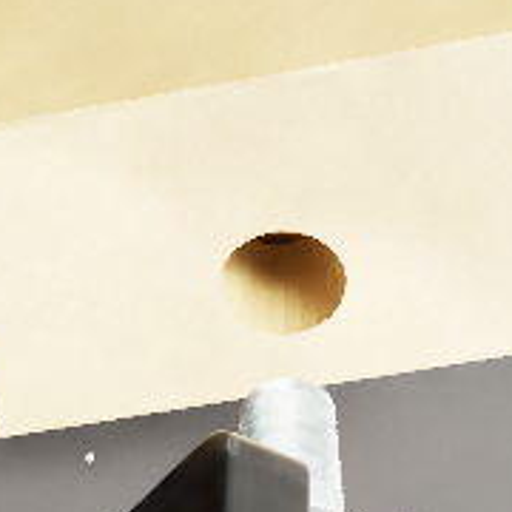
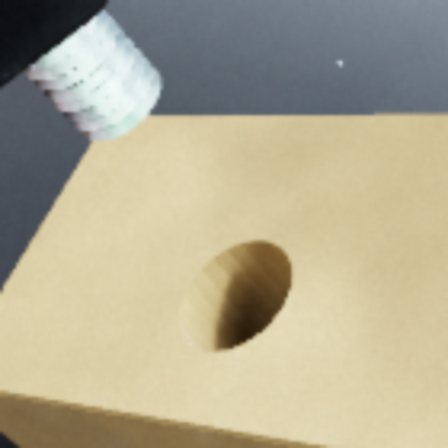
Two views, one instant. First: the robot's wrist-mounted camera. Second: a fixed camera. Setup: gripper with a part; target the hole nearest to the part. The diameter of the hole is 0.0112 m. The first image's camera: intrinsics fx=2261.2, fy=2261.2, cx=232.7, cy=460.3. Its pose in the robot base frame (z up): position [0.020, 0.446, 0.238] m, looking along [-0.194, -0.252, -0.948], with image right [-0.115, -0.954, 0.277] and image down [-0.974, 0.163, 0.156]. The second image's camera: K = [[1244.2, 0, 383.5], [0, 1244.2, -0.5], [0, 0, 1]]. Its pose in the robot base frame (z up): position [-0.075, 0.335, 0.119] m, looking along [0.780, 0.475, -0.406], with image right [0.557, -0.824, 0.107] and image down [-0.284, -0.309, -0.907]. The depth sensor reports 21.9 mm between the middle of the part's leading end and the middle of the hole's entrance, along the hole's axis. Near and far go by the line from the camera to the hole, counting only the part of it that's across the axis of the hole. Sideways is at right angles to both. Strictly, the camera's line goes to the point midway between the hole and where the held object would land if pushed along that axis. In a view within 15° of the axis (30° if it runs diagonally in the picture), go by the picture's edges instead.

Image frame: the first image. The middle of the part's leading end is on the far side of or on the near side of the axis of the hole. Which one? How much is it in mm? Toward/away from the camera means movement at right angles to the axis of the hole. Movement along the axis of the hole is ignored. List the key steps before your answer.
The first image: leading end at (287, 414), hole at (282, 284)
The second image: leading end at (119, 102), hole at (235, 294)
Let g be the gap along the axis, d the offset away from the first image's camera, and s the offset to the right in the first image
s ≈ -0.2 mm
In the first image it looks 10.3 mm out along the axis: 0.6 g + 0.8 d = 10.3
In the second image it looks 17.2 mm out along the axis: 0.74 g - 0.26 d - 0.62 s = 17.2
Solving: g = 21.8 mm, d = -3.5 mm
Answer: 3.5 mm to the near side
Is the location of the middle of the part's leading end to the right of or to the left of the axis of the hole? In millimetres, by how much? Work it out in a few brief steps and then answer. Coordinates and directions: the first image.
Leading end at (287, 414), hole at (282, 284)
Gap along the axis ≈ 21.9 mm
Pushed straight in, it lands at (278, 251)
Its miss has a component of 2.1 px left
Scale that way ≈ 11.51 px/mm
Offset = 2.1 / 11.51 = 0.2 mm
Answer: 0.2 mm left
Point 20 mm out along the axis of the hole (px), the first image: (290, 432)
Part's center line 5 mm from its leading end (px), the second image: (83, 62)
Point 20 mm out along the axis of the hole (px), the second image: (109, 152)
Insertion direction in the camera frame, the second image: [0.42, 0.69, 0.59]
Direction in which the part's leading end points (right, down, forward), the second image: [0.43, 0.67, 0.61]
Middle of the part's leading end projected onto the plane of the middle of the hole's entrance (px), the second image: (254, 261)
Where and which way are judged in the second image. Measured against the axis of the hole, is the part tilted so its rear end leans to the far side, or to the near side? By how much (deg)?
1 degree to the near side
